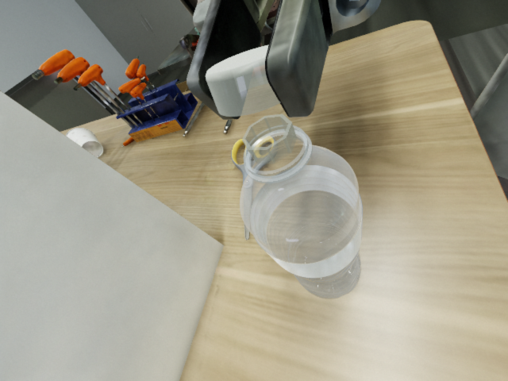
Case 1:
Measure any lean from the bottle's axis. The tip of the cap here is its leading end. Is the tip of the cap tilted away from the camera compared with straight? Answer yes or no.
no
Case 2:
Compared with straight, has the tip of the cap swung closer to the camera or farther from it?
closer
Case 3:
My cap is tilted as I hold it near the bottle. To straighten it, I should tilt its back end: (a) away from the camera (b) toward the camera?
b
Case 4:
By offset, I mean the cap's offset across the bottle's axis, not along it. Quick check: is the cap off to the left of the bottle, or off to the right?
It's off to the right.
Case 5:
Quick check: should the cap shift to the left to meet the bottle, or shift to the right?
It should shift to the left.
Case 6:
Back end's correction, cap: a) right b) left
b
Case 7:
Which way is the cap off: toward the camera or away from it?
Toward the camera, 1.9 mm.
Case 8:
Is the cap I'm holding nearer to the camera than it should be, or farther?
It's nearer than it should be.
